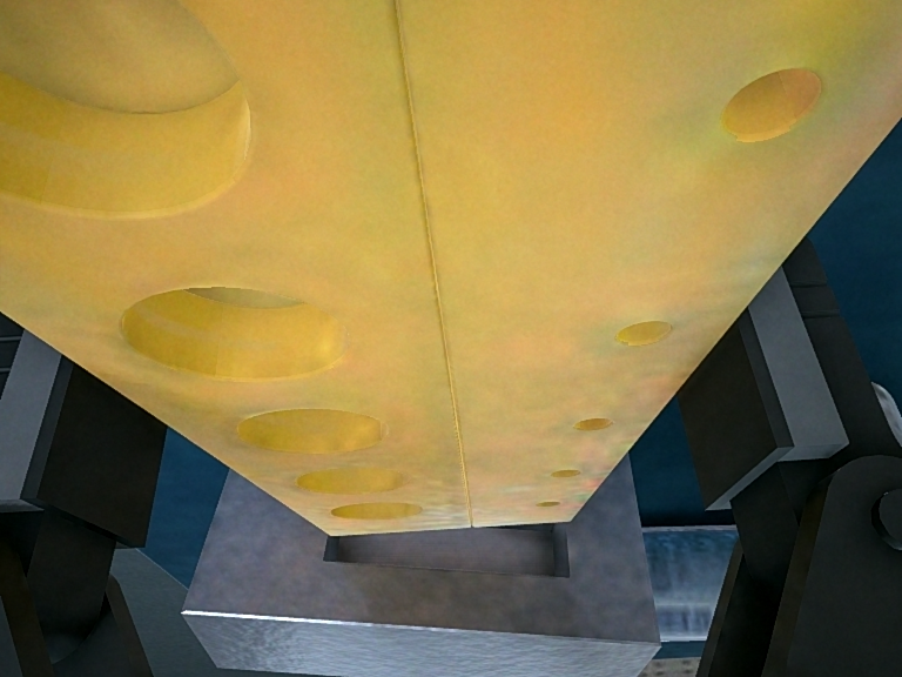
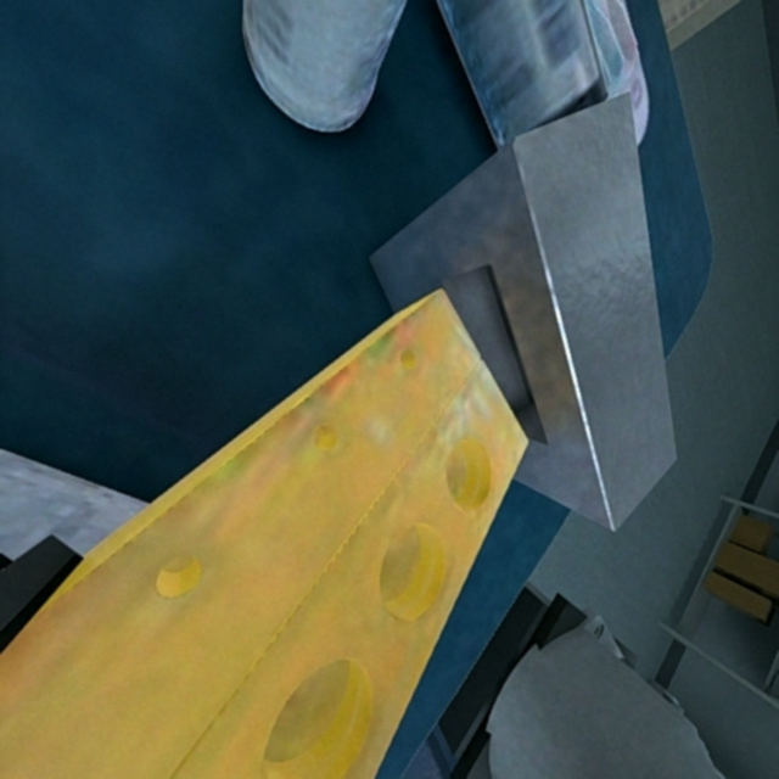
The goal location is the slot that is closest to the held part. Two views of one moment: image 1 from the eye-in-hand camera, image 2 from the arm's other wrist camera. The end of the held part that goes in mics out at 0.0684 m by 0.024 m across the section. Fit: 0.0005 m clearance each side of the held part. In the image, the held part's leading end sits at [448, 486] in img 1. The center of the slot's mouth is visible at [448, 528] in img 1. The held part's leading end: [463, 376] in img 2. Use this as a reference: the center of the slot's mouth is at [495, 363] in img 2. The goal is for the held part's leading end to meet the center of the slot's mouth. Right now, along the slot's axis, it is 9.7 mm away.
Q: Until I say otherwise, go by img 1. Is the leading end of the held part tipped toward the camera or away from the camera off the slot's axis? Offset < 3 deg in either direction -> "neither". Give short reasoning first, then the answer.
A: Leading end at [448, 486]
50 mm back along its center line: [437, 438]
If it were straight, that would be at [457, 374]
The difference has a component of 57.2 px toward the camera
At about 3.49 px/mm, that's 57.2 / 3.49 = 16.4 mm
Its back end leans asin(16.4 / 50) = 19° that way, so its leading end points away from the camera
Answer: Away
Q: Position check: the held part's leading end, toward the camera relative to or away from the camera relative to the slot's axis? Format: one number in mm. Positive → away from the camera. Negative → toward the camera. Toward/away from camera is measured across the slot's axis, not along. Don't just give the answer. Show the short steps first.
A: Img 1: leading end at [448, 486], slot at [448, 528]
Img 2: leading end at [463, 376], slot at [495, 363]
Let g be the gap along the axis, d the offset away from img 1's camera, and s the offset to the right in img 1
s ≈ -1.2 mm
In img 1 it looks 11.5 mm out along the axis: 0.46 g + 0.89 d + 0.01 s = 11.5
In img 2 it looks 12.2 mm out along the axis: 0.8 g + 0.51 d - 0.3 s = 12.2
Solving: g = 9.8 mm, d = 7.9 mm
Answer: 7.9
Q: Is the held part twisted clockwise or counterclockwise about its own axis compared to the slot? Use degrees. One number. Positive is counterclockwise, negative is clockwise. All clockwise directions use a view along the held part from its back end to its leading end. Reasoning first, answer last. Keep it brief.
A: Across its leading end, its midline runs from [331, 494] to [565, 479]
Matched to the slot, that would run from [332, 482] to [566, 491]
So it's rolled about 6° counterclockwise
Answer: 6
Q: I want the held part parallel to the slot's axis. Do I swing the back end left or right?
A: Right
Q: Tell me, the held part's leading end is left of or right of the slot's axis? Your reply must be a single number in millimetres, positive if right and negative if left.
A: -1.2
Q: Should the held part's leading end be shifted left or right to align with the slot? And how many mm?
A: Right, 1.2 mm
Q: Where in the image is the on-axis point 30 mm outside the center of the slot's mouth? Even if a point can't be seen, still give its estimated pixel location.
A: [453, 472]
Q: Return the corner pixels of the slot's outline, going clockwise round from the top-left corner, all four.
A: [338, 482], [563, 498], [570, 578], [322, 561]
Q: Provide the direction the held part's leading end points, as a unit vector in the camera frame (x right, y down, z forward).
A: [0.04, 0.42, 0.90]
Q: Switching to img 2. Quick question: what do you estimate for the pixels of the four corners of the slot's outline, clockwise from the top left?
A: [441, 280], [490, 263], [548, 445], [498, 428]
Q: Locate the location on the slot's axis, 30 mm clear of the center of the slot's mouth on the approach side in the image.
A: [434, 406]
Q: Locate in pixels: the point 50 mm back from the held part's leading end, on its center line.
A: [388, 474]
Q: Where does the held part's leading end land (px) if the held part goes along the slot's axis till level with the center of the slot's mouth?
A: [481, 364]
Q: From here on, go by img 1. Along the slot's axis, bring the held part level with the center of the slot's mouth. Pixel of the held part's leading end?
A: [446, 503]
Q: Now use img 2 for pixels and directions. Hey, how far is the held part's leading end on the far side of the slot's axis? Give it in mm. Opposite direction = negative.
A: 7.5
